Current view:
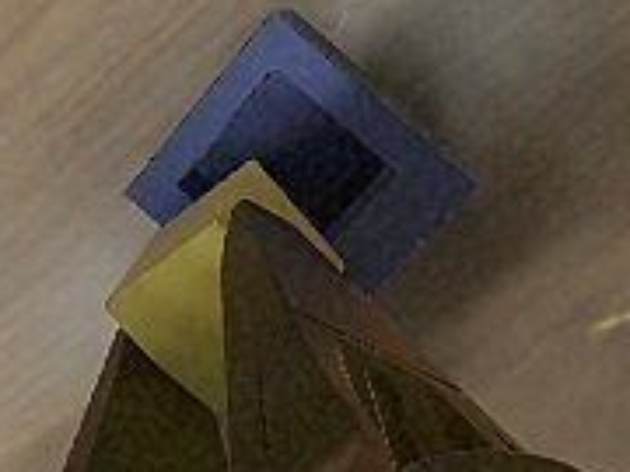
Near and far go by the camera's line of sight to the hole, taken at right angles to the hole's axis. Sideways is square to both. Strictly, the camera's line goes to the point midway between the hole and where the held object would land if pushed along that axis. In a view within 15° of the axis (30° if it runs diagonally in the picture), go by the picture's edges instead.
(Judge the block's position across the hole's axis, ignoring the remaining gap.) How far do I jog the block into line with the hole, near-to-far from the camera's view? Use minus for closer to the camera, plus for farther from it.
-13.4 mm

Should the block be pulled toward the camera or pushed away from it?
pulled

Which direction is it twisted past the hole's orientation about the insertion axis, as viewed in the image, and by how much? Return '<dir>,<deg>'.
clockwise,10.4

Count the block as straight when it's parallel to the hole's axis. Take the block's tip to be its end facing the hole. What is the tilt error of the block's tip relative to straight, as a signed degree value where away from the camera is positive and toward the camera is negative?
-10.3°
